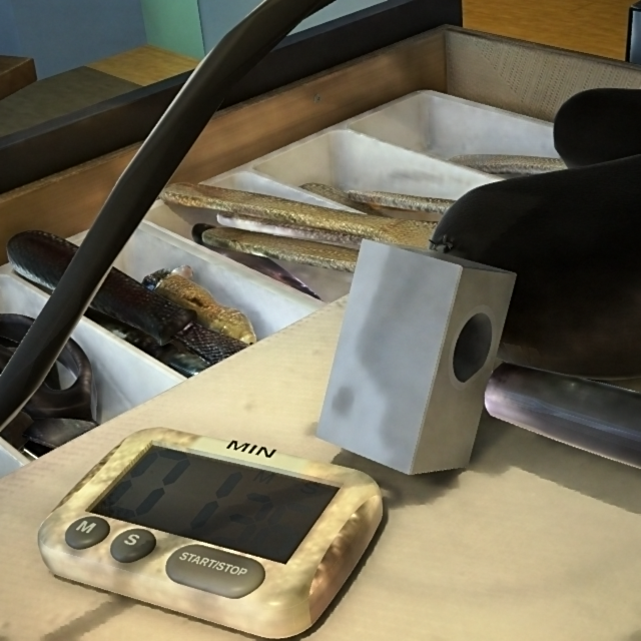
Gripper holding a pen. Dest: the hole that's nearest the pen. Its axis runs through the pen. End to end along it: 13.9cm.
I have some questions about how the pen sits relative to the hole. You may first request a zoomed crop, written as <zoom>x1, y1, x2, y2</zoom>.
<zoom>351, 280, 641, 570</zoom>
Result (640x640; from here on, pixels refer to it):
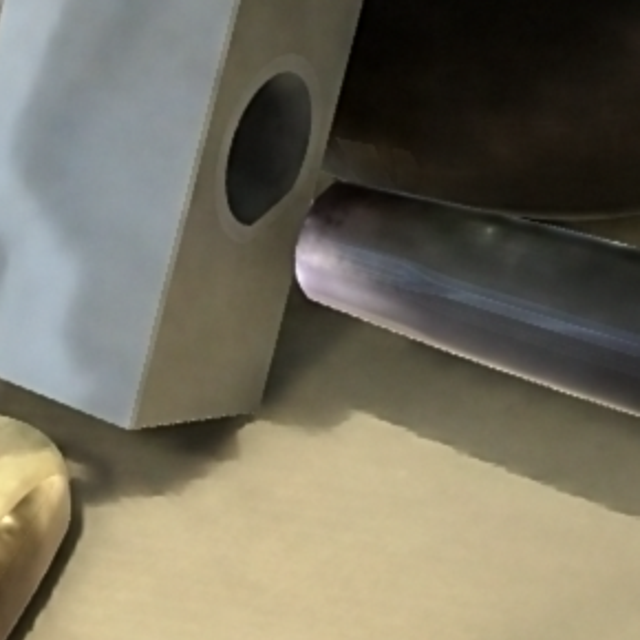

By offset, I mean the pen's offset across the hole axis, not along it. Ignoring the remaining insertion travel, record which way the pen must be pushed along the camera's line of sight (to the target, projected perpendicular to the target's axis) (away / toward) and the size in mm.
Toward, 4.5 mm

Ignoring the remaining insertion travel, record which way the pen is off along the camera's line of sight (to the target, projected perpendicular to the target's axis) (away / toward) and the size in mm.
Away, 4.5 mm

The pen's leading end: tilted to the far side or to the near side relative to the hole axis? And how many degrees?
1° to the far side

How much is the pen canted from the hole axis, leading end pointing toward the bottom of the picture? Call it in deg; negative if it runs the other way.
2

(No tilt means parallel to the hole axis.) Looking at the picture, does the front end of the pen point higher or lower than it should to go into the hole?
lower

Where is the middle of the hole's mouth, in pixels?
[269, 149]

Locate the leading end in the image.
[324, 238]

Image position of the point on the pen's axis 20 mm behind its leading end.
[466, 280]

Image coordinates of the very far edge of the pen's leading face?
[350, 246]

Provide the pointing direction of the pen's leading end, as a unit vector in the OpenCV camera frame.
[-0.78, -0.22, 0.59]

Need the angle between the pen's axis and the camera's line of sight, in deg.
63

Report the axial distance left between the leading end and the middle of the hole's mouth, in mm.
9.0

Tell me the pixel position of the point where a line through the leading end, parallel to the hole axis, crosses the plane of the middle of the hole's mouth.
[263, 217]
